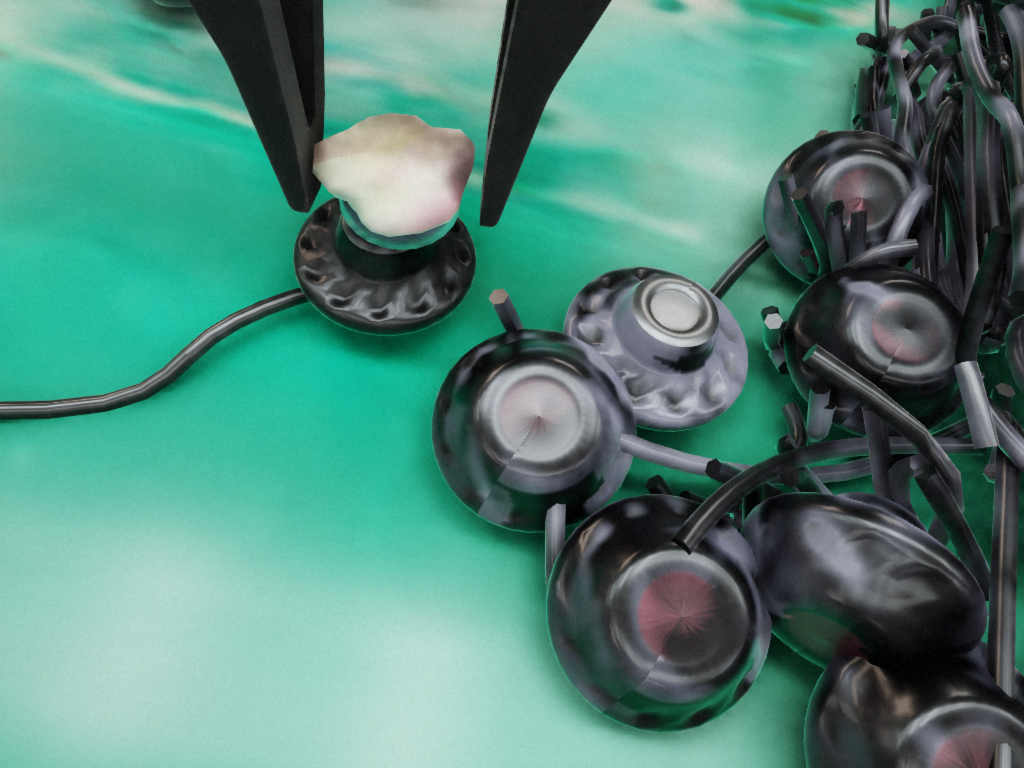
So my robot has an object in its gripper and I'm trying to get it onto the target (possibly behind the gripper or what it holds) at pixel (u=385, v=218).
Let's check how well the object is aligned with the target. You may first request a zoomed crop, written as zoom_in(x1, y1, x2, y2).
zoom_in(280, 90, 480, 290)
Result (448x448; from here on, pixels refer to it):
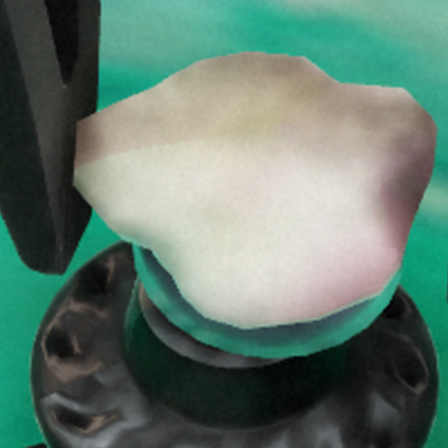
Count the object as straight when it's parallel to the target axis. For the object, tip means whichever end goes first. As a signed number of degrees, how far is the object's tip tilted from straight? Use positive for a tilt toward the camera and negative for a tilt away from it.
-6°
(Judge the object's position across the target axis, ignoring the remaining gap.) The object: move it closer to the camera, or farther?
Closer
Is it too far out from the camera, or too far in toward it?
Too far out from the camera, 2 mm.
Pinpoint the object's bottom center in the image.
(270, 243)
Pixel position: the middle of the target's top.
(235, 288)
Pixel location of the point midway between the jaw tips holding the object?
(266, 263)
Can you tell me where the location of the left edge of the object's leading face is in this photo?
(131, 241)
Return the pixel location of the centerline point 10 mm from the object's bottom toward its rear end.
(268, 172)
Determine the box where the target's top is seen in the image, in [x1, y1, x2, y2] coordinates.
[136, 215, 334, 366]
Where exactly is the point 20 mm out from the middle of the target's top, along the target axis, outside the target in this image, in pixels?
(230, 125)
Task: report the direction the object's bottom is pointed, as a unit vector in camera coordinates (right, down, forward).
[-0.13, 0.39, 0.91]
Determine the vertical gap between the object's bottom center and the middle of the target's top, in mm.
4
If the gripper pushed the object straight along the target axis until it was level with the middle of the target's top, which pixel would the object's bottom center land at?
(270, 276)
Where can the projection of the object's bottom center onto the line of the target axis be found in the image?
(234, 256)
